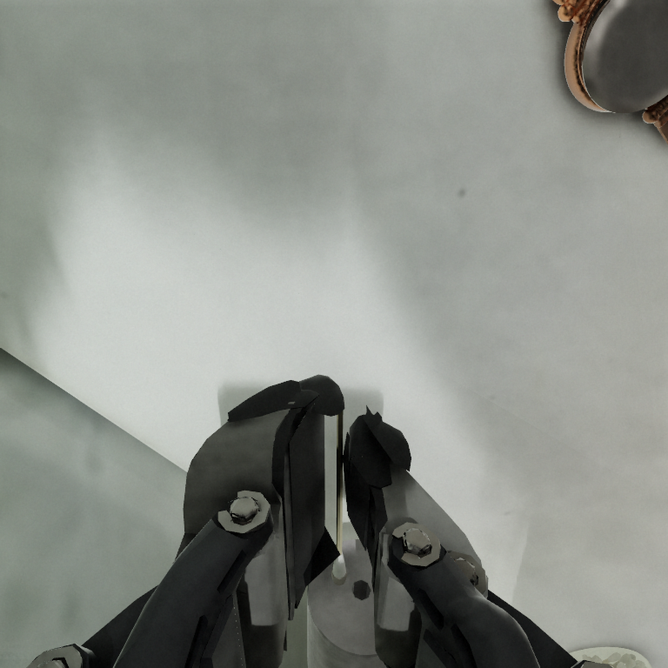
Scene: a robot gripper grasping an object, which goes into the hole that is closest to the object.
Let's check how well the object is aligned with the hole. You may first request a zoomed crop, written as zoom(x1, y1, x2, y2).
zoom(270, 510, 400, 640)
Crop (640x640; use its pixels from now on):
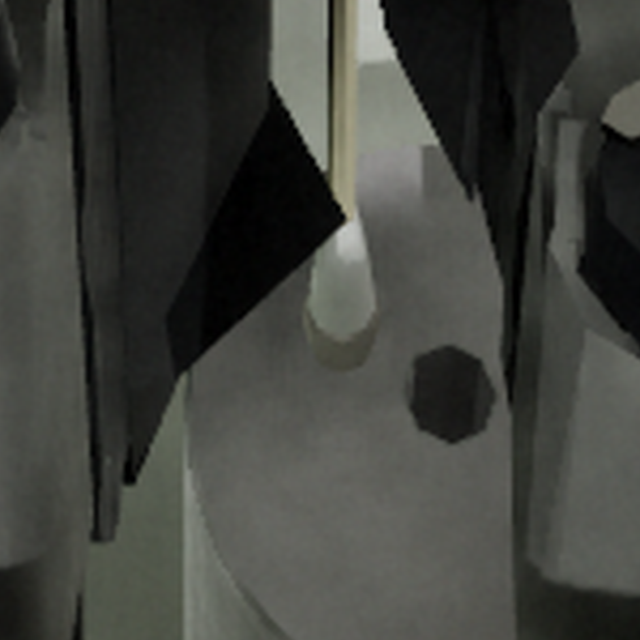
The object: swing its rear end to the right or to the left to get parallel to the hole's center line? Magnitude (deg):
right, 3.6°
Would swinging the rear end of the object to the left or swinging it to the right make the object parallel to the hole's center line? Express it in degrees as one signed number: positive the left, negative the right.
-3.6
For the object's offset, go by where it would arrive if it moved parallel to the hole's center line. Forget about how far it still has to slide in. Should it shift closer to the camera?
No
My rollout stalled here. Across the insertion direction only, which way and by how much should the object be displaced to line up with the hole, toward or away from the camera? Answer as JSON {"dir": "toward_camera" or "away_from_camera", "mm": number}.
{"dir": "away_from_camera", "mm": 1.6}
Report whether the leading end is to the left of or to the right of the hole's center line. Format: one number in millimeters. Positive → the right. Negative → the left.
-8.2
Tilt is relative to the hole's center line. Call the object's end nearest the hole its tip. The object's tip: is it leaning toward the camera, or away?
toward
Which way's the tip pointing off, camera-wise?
Toward the camera.
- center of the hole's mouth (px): (450, 393)
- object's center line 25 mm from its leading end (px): (343, 70)
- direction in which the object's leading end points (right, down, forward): [0.00, 0.97, 0.24]
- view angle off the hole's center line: 28.1°
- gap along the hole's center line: 4.9 mm
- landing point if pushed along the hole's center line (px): (338, 397)
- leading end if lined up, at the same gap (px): (454, 356)
